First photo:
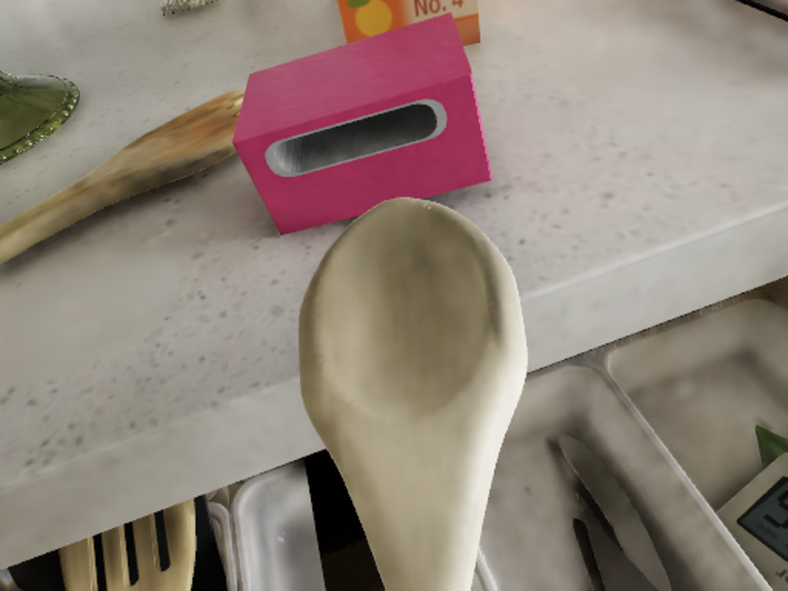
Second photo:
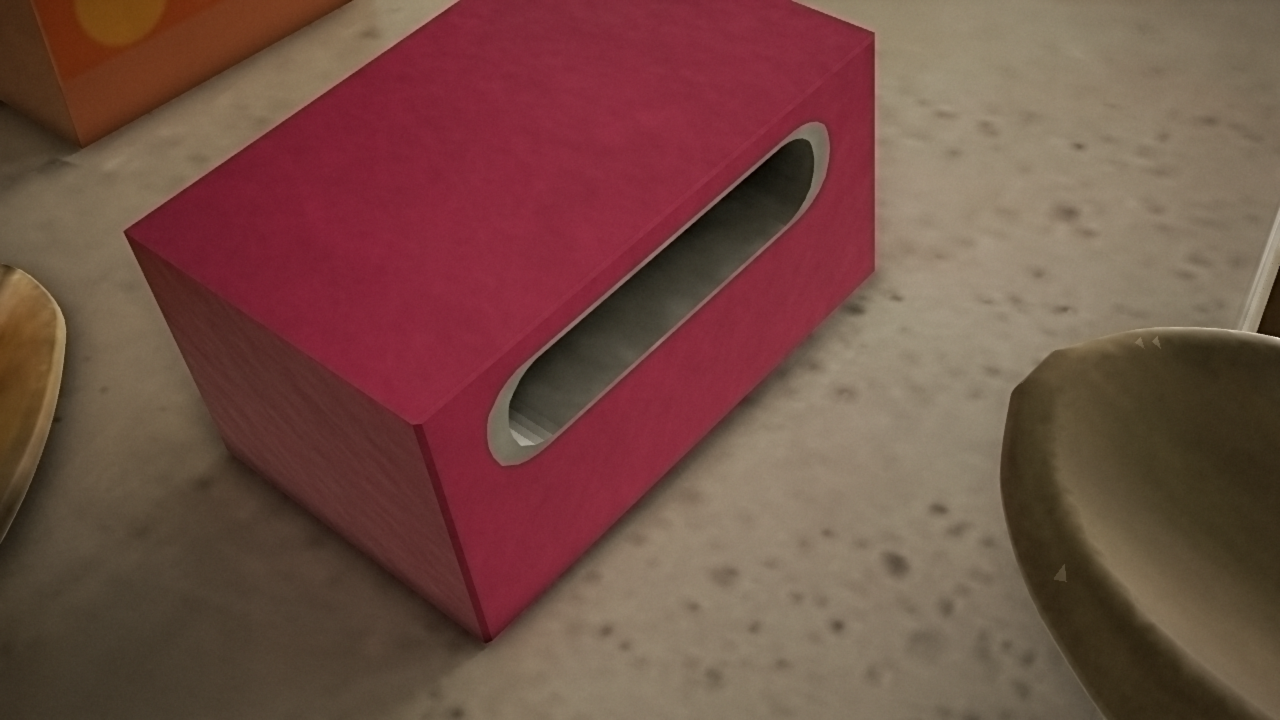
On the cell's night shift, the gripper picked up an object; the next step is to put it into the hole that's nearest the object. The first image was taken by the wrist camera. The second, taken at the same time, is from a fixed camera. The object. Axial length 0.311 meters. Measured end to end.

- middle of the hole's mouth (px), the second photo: (672, 285)
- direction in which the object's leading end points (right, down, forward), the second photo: [-0.72, -0.57, 0.38]
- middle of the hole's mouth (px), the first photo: (355, 139)

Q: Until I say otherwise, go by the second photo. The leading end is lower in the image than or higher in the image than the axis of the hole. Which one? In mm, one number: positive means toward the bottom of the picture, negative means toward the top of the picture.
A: -9.1
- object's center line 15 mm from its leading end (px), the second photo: (1145, 459)
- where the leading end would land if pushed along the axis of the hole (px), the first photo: (387, 129)
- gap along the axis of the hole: 41.2 mm
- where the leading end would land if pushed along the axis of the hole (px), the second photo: (731, 230)

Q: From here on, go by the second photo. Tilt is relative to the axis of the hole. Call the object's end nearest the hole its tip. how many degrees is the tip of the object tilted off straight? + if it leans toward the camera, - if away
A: +8°

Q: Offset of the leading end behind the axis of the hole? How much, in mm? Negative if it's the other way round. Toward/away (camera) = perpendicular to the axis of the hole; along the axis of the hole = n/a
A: 6.5

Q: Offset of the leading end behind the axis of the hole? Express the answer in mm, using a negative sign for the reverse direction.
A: 6.5
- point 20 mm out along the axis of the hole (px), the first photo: (355, 173)
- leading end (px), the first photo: (394, 203)
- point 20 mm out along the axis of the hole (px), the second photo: (807, 357)
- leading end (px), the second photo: (1027, 376)

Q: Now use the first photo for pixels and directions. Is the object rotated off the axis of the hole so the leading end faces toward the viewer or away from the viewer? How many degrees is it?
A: 11° toward

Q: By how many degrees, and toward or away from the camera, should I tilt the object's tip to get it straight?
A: 11 degrees, away from the camera.
